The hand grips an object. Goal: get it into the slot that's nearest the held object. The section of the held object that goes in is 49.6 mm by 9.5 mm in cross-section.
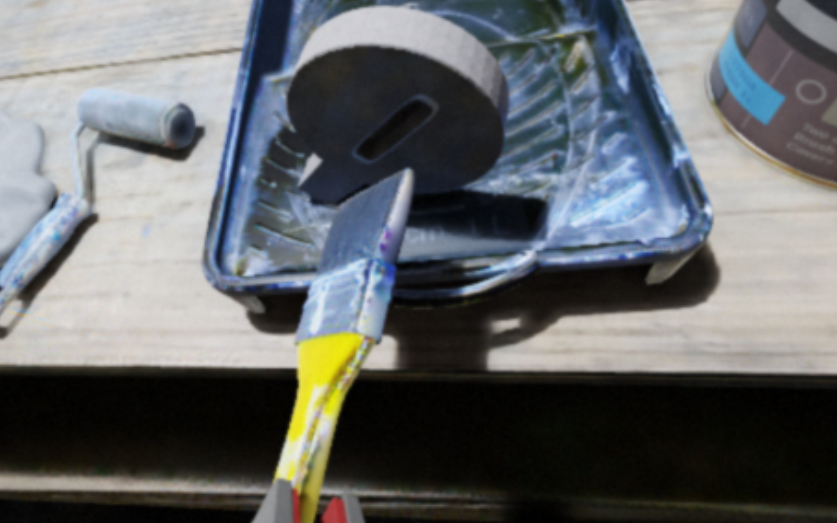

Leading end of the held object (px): (374, 189)

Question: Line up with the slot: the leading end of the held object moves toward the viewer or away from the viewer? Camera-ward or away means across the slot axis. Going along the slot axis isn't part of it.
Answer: Toward

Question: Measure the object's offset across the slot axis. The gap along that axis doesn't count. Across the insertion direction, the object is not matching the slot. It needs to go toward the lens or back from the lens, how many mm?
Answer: Toward the lens, 8.6 mm.
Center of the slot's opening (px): (391, 133)
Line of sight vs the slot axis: 52 deg
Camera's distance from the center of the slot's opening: 21.3 cm
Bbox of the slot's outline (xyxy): [356, 99, 432, 160]
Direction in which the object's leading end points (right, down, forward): [0.21, -0.85, 0.49]

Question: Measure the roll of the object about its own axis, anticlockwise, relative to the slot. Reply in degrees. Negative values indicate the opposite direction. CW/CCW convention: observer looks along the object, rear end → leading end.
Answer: -7

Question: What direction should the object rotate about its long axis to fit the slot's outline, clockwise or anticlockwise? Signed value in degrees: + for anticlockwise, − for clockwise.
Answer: +7
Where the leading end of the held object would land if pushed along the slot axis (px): (387, 144)
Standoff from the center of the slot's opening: 24.1 mm
